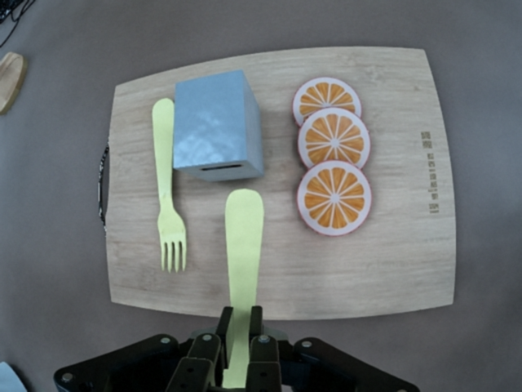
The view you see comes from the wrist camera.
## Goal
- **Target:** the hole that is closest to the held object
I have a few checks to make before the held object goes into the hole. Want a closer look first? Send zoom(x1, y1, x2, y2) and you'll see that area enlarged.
zoom(140, 80, 390, 330)
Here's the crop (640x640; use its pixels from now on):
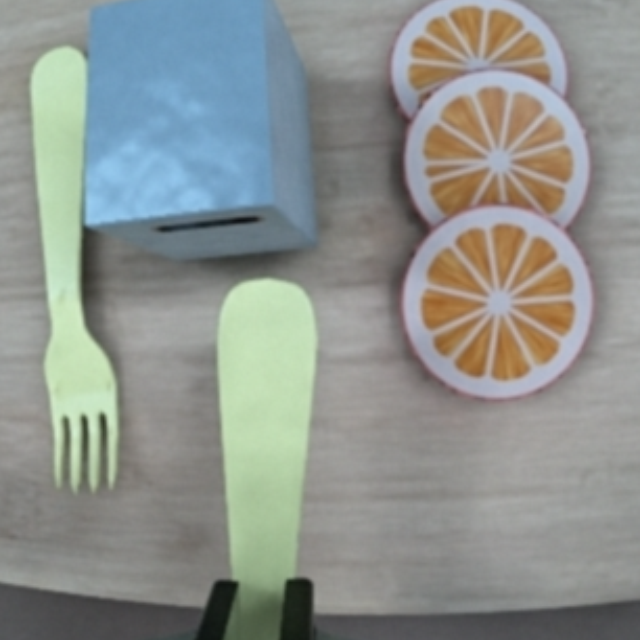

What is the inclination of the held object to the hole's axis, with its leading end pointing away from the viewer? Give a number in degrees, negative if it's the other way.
-0.6

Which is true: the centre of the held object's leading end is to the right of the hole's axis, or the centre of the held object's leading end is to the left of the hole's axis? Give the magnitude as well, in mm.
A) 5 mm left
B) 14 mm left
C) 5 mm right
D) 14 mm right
D

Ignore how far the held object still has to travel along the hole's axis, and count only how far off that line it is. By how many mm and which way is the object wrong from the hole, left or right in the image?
14 mm right

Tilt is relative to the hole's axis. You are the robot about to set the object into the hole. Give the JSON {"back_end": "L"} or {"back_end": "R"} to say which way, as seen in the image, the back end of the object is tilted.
{"back_end": "L"}

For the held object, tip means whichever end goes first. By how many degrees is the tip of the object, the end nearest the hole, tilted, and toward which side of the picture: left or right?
3.1° to the right

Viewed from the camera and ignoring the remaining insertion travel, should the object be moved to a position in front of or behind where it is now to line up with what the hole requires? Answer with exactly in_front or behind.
behind

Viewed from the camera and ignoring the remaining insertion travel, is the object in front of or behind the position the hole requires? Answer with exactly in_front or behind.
in_front

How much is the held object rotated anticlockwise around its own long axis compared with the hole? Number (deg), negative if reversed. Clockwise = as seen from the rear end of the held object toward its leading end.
-8.6
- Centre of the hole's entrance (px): [207, 224]
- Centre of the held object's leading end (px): [266, 278]
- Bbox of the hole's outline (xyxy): [153, 216, 261, 232]
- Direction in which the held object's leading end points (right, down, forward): [-0.01, -1.00, 0.09]
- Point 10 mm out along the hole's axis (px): [208, 264]
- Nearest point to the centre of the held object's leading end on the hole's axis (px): [209, 286]
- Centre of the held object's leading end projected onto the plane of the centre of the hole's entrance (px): [263, 212]
